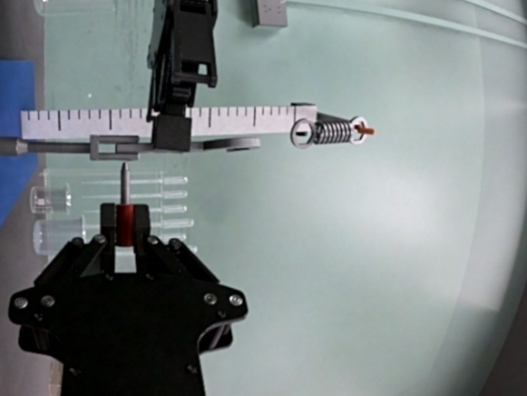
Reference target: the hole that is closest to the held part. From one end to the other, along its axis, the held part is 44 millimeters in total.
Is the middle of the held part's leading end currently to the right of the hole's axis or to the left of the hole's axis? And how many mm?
0.3 mm left
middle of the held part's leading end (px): (125, 162)
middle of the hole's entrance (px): (125, 160)
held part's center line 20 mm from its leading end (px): (125, 200)
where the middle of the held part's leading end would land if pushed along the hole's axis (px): (125, 159)
